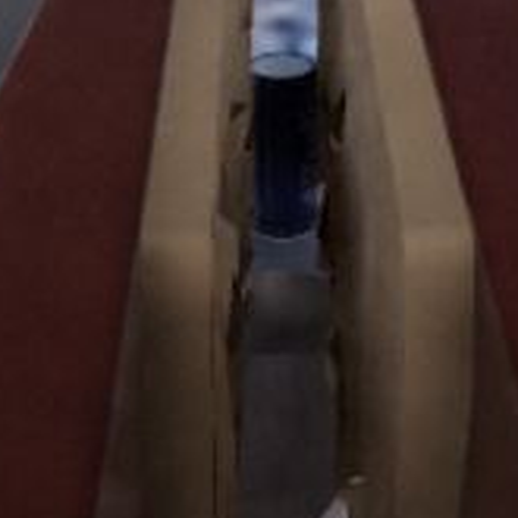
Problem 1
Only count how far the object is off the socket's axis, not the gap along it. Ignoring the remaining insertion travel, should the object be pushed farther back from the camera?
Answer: No.
